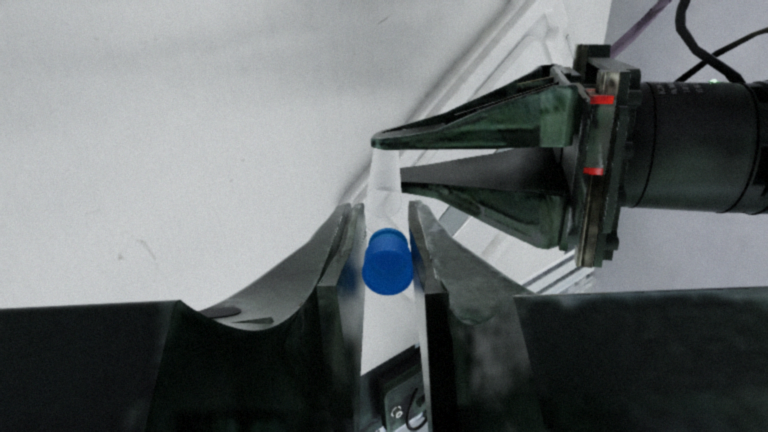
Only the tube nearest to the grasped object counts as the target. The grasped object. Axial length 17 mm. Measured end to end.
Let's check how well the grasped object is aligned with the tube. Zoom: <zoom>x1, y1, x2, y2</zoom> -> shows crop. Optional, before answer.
<zoom>330, 170, 470, 310</zoom>
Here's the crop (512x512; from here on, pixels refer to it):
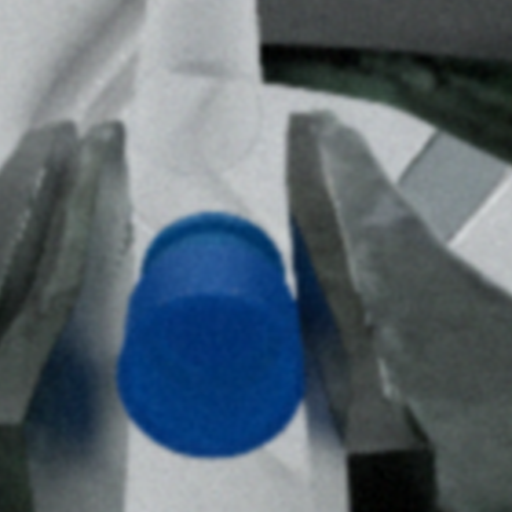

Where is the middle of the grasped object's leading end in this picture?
(213,269)

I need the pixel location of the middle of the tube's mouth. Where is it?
(197,116)

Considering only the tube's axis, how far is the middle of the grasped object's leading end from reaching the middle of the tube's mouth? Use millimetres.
28.7 mm

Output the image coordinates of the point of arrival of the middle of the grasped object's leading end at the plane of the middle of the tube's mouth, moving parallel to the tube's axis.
(214,137)

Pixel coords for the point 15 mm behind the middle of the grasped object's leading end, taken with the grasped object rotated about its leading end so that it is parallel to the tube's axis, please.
(211,360)

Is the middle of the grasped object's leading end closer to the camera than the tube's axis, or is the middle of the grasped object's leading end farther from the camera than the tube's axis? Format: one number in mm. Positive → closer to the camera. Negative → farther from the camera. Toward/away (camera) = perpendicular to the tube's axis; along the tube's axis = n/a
-2.0

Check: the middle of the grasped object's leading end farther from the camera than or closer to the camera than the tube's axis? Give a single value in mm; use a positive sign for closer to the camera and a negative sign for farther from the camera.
-2.0

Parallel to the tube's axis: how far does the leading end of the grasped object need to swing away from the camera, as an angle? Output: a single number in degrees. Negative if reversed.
+1.6

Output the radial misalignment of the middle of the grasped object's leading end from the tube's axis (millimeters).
2.6 mm
